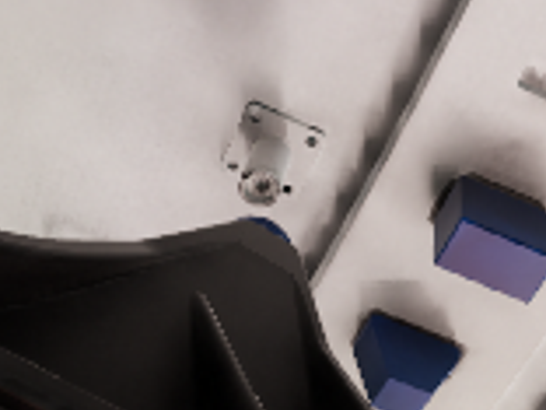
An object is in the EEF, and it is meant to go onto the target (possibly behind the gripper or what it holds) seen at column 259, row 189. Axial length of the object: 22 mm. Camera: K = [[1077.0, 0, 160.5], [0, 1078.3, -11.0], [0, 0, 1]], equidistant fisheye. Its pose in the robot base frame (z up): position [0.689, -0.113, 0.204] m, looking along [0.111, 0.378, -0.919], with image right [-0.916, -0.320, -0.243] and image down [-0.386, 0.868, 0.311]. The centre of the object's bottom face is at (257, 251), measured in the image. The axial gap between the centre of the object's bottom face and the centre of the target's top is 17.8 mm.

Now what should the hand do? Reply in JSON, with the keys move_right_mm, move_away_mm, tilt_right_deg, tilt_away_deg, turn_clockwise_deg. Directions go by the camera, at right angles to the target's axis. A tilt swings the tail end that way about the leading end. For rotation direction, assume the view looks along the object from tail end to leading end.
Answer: {"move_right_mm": -3.2, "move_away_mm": -1.9, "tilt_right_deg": 11, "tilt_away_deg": 5, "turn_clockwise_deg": 0}

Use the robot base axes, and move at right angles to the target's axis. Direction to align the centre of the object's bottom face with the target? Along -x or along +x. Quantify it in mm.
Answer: 3.4 mm +x

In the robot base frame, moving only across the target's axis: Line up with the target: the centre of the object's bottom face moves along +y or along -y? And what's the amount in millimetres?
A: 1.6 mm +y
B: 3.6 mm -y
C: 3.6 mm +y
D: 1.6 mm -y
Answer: D

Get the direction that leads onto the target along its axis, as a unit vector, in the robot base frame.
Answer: [0.00, 0.00, -1.00]

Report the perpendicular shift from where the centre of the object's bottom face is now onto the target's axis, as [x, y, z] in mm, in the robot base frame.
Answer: [3.4, -1.6, 0.0]
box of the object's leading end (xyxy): [219, 214, 295, 287]
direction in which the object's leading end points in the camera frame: [0.40, -0.17, 0.90]
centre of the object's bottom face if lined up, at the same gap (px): (243, 237)
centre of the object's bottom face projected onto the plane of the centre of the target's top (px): (272, 202)
